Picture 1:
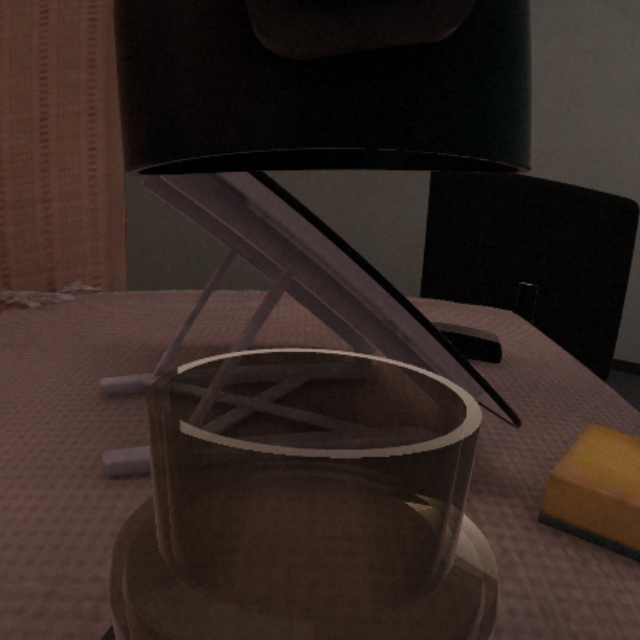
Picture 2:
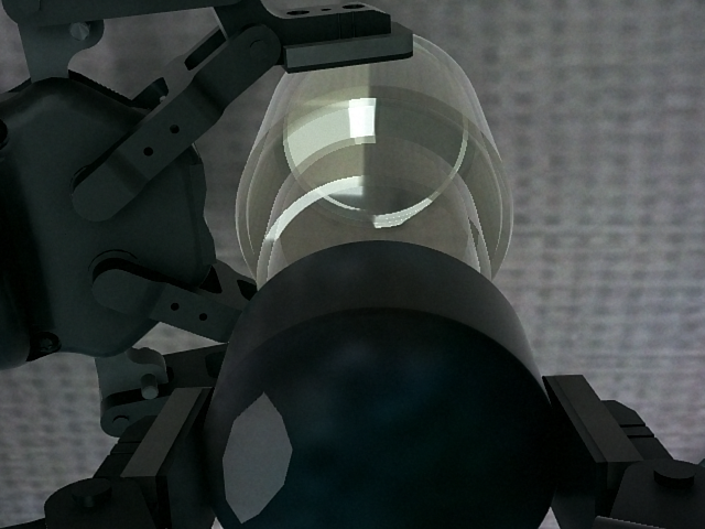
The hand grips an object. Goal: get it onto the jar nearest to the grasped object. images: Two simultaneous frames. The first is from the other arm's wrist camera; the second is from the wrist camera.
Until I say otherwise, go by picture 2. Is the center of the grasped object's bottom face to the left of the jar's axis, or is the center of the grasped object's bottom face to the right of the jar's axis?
right

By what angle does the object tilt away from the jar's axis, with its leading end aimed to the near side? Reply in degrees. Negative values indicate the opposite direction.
-4
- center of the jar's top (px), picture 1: x=314, y=389
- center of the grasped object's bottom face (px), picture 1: x=328, y=162
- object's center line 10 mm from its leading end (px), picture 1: x=326, y=100
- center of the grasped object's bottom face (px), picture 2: x=377, y=380
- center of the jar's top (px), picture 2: x=373, y=284
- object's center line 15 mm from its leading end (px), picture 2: x=378, y=425
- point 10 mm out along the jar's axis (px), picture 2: x=373, y=306
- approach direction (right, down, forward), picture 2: [0.02, -0.47, 0.88]
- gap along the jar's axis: 37.7 mm
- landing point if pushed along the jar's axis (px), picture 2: x=377, y=286
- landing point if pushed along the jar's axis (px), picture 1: x=317, y=388

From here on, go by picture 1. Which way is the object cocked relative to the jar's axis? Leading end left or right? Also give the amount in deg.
4 deg right
